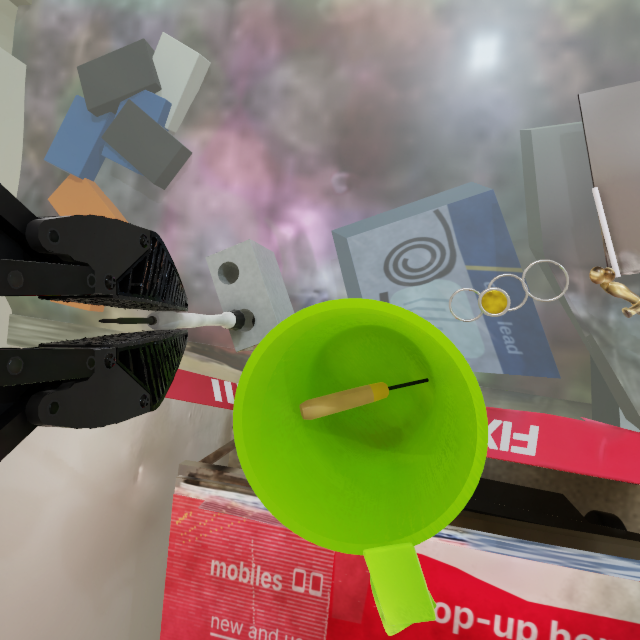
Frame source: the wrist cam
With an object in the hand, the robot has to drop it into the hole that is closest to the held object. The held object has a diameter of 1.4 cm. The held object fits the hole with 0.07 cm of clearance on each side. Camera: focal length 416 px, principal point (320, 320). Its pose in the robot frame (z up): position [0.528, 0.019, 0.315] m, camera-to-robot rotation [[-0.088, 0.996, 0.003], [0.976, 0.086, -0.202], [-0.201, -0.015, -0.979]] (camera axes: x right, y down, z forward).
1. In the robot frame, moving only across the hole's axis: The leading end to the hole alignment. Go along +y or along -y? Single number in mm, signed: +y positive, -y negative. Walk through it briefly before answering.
Move down in the image ≈ 0.1 mm, along [1.00, 0.05, 0.00]
Move farther from the camera ≈ -4.5 mm, along [0.05, -1.00, 0.00]
y: 0.1 × 0.05 + -4.5 × -1.0 = 4.5 mm
So: 4.5
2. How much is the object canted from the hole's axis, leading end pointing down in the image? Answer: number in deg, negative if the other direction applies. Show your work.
Leading end at (235, 320)
50 mm back along its center line: (200, 320)
If it were straight, that would be at (199, 318)
The difference has a component of 1.5 px down in the image
At about 1.83 px/mm, that's 1.5 / 1.83 = 0.8 mm
Its tail end leans asin(0.8 / 50) = 1° that way, so its leading end points up in the image
So: -1
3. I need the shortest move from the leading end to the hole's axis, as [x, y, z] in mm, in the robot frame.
[-0.2, 4.5, 0.0]
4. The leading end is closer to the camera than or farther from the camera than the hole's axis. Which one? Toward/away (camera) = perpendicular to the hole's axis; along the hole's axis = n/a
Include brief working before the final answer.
Leading end at (235, 320), hole at (244, 320)
Gap along the axis ≈ 3.3 mm
Pushed straight in, it lands at (237, 320)
Its miss has a component of 6.3 px farther from the camera
Scale that way ≈ 1.4 px/mm
Offset = 6.3 / 1.4 = 4.5 mm
So: Farther
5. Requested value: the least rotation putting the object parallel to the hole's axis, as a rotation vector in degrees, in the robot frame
[1, -1, 0]
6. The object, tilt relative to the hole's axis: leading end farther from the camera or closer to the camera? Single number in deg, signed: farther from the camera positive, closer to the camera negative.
1
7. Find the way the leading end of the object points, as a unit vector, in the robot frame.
[-0.02, -0.02, -1.00]
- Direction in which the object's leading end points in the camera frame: [0.18, 0.00, 0.98]
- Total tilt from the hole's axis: 1°
